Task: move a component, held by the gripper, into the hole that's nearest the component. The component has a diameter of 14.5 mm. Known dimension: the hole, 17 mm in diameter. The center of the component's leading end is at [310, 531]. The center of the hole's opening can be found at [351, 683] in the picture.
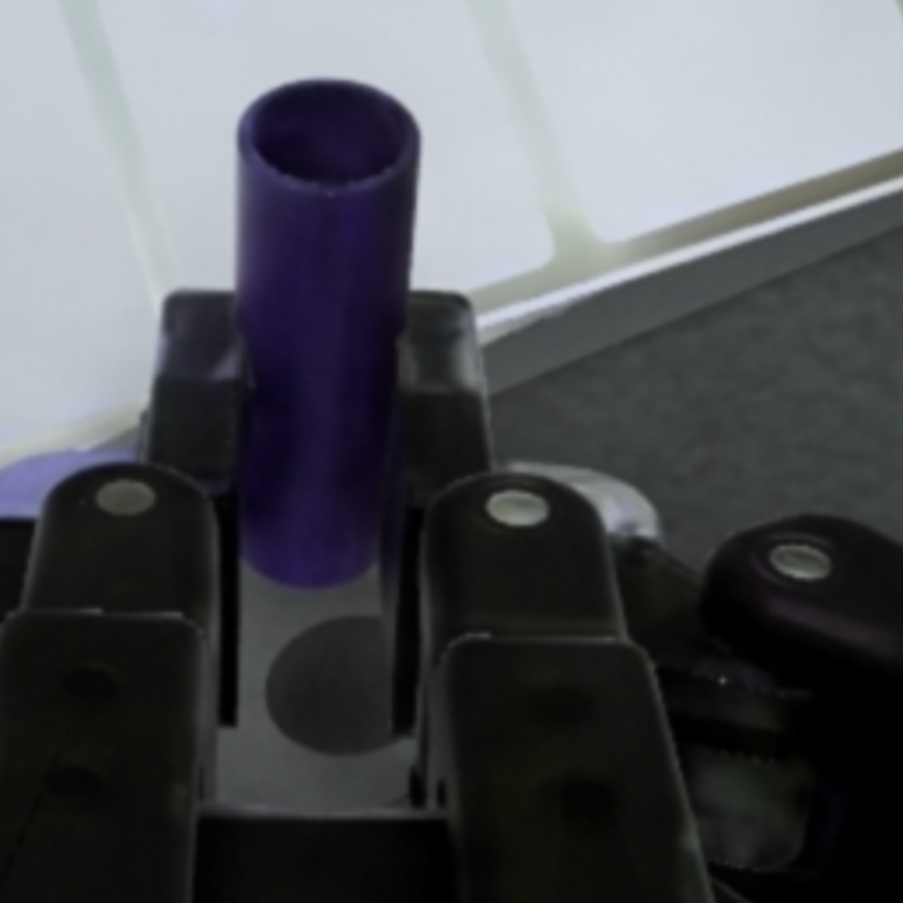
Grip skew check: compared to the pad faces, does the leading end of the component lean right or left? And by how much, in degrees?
0°

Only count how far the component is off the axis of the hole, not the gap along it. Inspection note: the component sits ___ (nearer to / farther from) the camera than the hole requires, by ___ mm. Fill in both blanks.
Farther from, 4 mm

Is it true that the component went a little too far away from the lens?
Yes

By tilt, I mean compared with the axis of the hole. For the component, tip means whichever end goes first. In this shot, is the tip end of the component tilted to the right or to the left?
It's tilted to the left.

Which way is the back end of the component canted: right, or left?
It's canted right.

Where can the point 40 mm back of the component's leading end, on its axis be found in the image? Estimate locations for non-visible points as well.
[325, 186]

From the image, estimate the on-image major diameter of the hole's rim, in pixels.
176 px

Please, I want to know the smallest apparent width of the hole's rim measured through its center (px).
137 px

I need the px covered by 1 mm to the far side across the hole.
8.1

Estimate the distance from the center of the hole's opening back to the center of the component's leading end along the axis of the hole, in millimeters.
18 mm

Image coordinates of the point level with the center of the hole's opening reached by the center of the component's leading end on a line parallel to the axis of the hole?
[336, 653]

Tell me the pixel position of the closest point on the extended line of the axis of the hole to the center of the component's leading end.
[325, 562]

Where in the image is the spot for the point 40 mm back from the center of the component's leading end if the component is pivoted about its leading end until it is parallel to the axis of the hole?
[236, 190]
